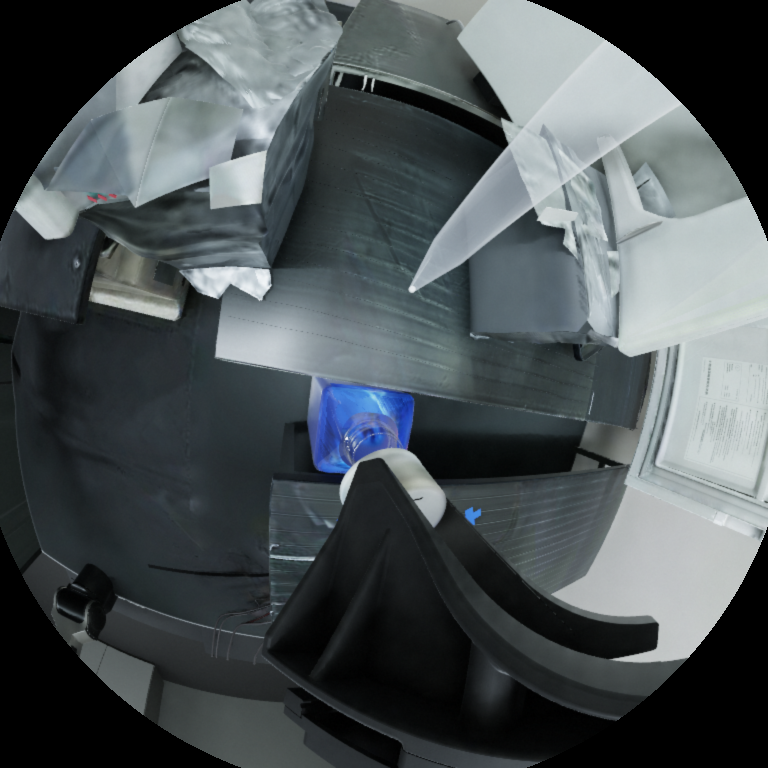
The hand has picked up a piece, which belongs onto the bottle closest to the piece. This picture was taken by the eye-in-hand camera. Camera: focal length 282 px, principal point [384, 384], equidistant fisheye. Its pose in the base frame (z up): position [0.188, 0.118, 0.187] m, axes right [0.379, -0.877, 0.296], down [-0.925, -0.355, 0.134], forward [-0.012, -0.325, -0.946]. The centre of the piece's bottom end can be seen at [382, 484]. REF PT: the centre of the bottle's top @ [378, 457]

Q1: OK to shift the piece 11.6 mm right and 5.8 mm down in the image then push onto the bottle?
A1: Not yet. Tilt the piece's rear end 6° left and 13° up in the image, pivoting on its leading end. Then make that move, and guide it straight on.
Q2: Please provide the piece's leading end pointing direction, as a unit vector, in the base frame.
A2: [0.17, 0.18, -0.97]
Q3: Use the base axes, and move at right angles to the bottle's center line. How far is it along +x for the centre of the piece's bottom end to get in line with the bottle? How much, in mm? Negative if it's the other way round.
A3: -0.7
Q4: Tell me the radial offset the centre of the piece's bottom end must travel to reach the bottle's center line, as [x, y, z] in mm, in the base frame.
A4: [-0.7, -12.9, 0.0]
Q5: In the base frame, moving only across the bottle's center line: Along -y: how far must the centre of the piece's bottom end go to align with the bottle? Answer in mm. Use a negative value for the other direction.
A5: 12.9
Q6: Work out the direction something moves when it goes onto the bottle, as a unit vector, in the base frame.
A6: [0.00, 0.00, -1.00]
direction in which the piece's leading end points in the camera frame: [-0.38, -0.35, 0.85]
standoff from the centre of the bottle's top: 44.8 mm
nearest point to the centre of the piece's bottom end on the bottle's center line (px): [405, 490]
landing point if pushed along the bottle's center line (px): [360, 450]
